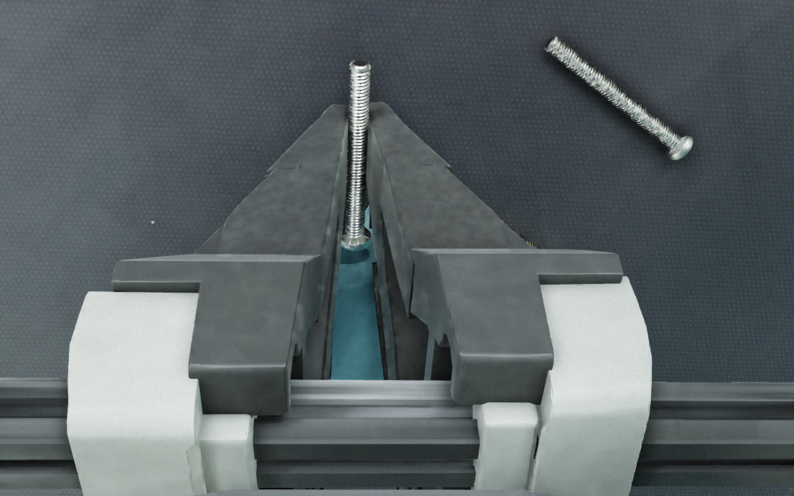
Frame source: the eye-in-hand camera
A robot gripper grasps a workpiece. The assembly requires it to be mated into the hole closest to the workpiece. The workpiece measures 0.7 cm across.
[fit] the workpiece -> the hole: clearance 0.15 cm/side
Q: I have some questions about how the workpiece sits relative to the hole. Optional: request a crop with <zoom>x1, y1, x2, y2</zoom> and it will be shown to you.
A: <zoom>280, 120, 480, 320</zoom>
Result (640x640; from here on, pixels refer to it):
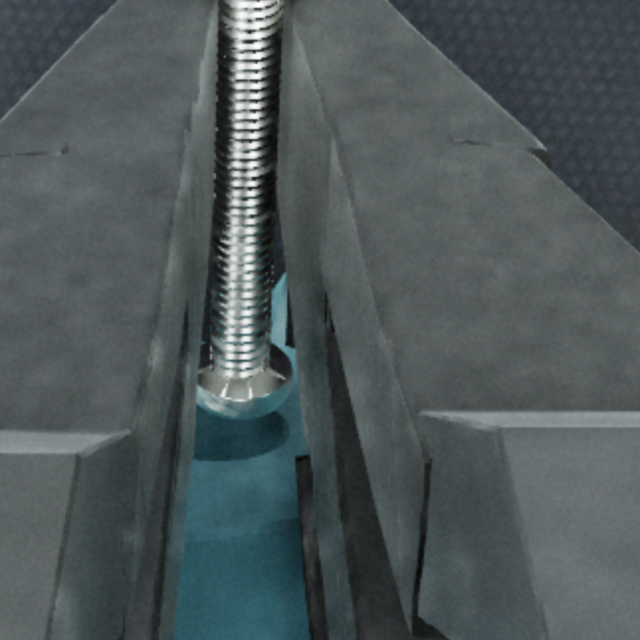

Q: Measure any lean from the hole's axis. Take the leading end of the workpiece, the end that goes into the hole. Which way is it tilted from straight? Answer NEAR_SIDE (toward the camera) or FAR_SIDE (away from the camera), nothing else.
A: FAR_SIDE

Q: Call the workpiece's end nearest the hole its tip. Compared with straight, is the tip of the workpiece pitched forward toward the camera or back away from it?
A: The tip is pitched back away from the camera.
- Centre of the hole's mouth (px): [214, 428]
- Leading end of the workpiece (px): [238, 398]
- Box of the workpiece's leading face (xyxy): [185, 365, 291, 432]
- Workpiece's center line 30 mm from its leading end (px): [250, 6]
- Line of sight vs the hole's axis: 64.9°
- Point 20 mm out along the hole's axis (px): [222, 143]
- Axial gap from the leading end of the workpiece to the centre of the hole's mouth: 2 mm
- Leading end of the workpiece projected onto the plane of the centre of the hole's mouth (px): [237, 430]
